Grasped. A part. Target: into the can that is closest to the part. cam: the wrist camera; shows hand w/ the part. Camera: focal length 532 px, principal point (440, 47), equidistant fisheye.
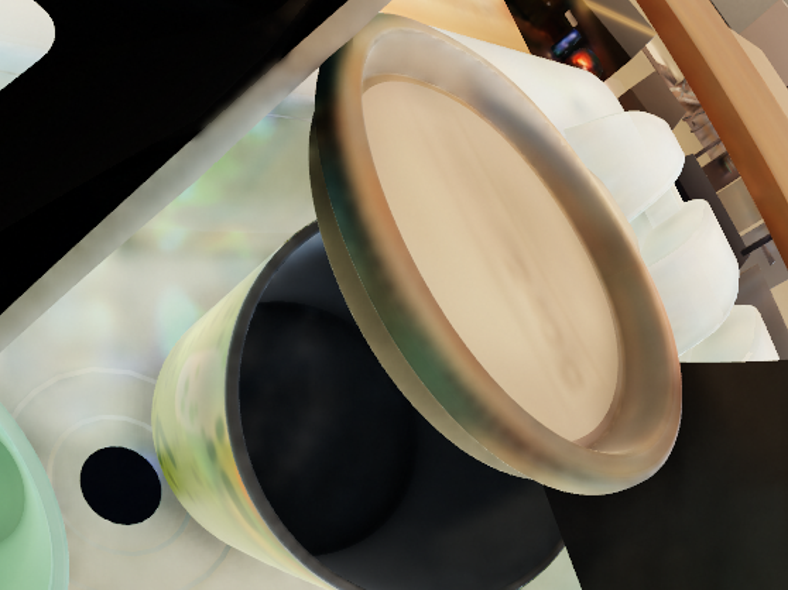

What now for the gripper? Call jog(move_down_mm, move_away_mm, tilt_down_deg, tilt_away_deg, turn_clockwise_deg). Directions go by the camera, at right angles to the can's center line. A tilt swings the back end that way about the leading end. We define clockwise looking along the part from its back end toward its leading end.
jog(16.1, -3.7, 4, -14, 0)
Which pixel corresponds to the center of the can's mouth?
(453, 397)
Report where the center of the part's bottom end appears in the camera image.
(496, 250)
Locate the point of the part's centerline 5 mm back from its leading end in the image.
(527, 231)
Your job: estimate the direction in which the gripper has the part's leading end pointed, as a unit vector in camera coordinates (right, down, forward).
[-0.72, 0.63, 0.31]
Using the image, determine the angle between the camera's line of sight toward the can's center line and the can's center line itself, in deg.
39 deg
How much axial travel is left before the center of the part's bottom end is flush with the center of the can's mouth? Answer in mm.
15.0 mm
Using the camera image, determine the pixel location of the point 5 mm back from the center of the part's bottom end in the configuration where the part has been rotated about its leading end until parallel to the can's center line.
(523, 235)
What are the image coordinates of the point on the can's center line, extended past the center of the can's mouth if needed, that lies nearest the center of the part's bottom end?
(531, 374)
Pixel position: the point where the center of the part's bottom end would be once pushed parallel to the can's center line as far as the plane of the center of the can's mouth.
(428, 288)
